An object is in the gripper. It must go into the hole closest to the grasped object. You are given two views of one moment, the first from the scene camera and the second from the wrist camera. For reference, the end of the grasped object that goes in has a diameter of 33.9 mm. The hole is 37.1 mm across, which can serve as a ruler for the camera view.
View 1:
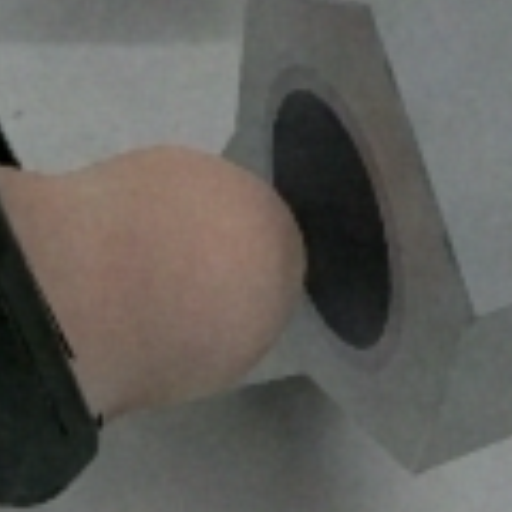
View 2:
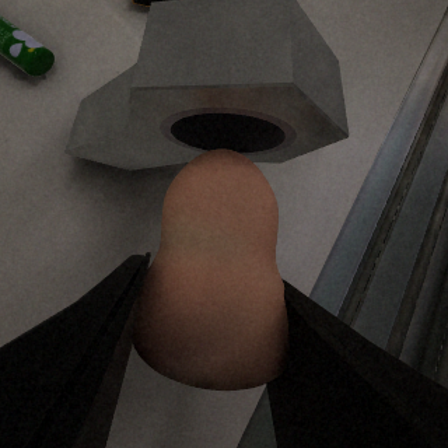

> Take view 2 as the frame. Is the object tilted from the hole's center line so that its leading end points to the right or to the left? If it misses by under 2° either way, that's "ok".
ok
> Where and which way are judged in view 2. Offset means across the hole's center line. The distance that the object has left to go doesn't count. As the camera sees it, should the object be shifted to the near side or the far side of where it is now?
the near side
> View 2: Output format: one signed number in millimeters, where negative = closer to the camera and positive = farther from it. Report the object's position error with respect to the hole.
2
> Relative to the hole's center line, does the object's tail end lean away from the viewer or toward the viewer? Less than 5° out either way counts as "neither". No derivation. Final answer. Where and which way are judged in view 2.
neither
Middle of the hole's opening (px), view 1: [325, 221]
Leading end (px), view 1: [299, 238]
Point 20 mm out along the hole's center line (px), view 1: [190, 259]
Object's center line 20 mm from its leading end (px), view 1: [163, 275]
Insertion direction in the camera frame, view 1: [0.89, -0.26, 0.37]
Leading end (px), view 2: [224, 149]
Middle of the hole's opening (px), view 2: [226, 136]
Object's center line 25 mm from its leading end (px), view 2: [218, 232]
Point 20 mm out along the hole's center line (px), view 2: [222, 199]
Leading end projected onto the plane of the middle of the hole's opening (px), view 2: [225, 138]
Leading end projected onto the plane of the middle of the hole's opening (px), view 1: [324, 231]
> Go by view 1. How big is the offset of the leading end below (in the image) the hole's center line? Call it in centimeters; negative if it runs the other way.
0.1
